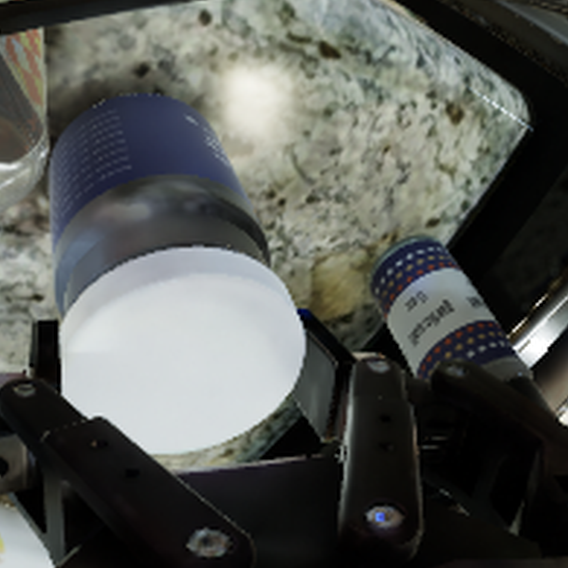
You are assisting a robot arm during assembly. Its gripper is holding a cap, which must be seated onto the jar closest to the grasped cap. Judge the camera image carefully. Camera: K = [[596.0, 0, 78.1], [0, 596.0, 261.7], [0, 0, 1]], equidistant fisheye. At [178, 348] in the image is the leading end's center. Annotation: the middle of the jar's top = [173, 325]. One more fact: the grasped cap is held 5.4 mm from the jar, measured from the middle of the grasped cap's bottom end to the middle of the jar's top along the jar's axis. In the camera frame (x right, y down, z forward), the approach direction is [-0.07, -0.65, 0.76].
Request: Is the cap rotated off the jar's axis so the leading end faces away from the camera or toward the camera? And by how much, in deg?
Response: away, 7 degrees

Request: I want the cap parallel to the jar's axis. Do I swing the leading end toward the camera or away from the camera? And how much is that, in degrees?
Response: toward, 7 degrees

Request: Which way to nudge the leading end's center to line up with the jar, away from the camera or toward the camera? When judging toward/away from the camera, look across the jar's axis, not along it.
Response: toward

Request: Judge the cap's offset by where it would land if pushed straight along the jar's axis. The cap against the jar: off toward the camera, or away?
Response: away

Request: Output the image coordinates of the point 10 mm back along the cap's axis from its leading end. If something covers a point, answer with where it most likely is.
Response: [184, 374]

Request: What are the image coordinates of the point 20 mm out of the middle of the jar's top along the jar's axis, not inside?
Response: [188, 383]

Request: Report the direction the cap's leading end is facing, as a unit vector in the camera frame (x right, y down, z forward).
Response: [-0.03, -0.57, 0.82]

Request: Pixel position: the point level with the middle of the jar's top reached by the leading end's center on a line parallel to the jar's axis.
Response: [174, 333]

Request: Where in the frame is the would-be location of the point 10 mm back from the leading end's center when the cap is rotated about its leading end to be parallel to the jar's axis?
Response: [185, 377]

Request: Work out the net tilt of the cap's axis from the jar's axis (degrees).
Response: 7 degrees
